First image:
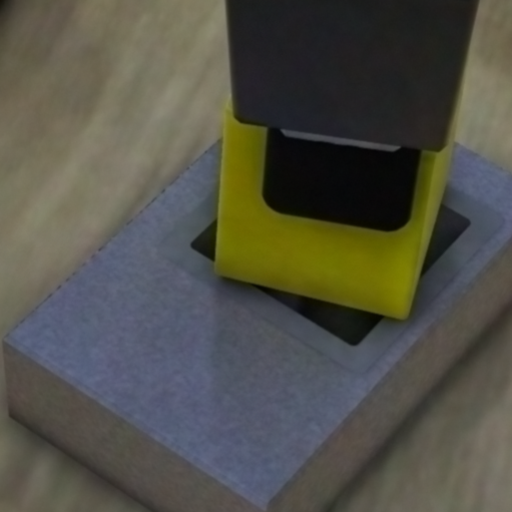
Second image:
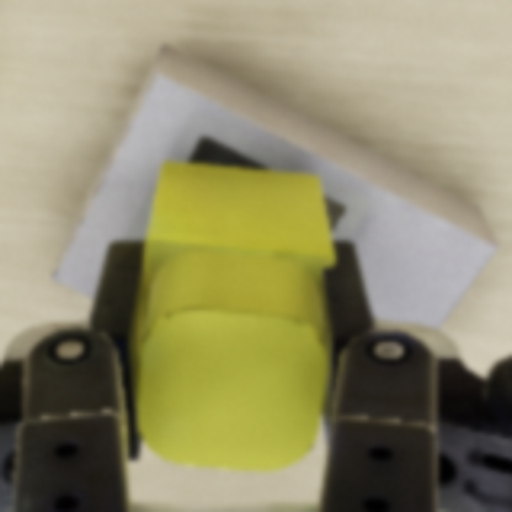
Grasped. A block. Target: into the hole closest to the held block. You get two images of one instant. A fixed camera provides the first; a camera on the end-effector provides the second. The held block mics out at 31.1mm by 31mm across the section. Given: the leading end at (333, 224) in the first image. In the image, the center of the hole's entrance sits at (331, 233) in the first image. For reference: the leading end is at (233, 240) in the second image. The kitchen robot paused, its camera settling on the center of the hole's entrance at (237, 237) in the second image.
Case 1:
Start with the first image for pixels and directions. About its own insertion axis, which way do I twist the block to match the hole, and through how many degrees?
Clockwise, through 22 degrees.
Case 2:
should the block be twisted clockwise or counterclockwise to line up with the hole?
clockwise
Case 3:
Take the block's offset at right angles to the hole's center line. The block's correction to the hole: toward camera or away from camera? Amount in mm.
Toward camera, 1 mm.
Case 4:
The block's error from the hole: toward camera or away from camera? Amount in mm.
Away from camera, 1 mm.
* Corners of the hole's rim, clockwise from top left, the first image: (187, 245), (310, 128), (473, 221), (354, 348)
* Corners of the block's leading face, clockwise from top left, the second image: (161, 160), (320, 175), (300, 315), (151, 302)
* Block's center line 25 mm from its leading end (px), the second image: (232, 296)
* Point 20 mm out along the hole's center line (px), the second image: (236, 283)
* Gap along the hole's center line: 1 mm
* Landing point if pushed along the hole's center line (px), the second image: (233, 237)
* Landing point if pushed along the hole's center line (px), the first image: (332, 230)
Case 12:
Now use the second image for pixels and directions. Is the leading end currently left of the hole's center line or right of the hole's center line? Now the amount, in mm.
1 mm left
